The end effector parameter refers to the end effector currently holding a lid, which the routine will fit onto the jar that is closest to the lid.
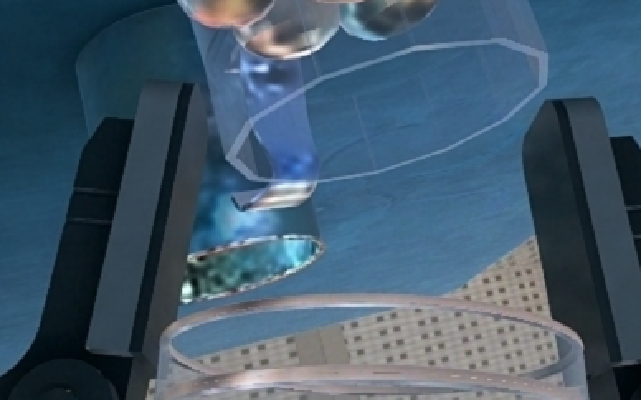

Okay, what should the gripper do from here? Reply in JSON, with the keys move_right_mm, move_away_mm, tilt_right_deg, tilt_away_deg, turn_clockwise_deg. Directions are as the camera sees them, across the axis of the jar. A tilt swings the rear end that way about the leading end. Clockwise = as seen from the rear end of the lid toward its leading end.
{"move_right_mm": 11.5, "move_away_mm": 0.5, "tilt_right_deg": 16, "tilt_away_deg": 7, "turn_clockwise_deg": 0}
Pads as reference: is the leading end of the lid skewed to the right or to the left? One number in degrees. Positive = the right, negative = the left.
1
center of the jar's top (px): x=392, y=120
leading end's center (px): x=372, y=348
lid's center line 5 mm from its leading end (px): x=371, y=387
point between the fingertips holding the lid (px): x=372, y=123
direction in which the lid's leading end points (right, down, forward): [0.01, -0.87, 0.49]
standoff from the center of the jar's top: 30.0 mm
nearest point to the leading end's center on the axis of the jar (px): x=455, y=323
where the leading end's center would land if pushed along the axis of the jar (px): x=316, y=141
